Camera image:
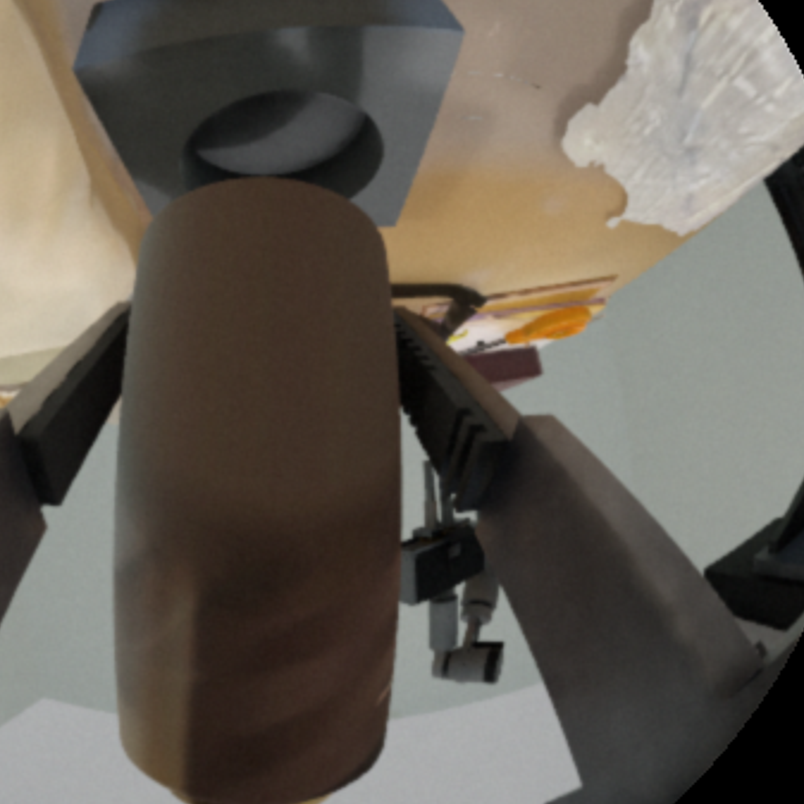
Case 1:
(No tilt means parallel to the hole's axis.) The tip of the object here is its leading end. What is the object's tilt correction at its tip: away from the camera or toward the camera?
The tip needs 10° toward the camera.
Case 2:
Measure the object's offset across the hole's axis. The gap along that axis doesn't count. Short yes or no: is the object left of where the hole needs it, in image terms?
Yes
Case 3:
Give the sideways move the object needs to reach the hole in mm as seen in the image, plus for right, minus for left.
+8.6 mm
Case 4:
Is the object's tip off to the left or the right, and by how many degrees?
The right, 5°
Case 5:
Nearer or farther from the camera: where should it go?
farther
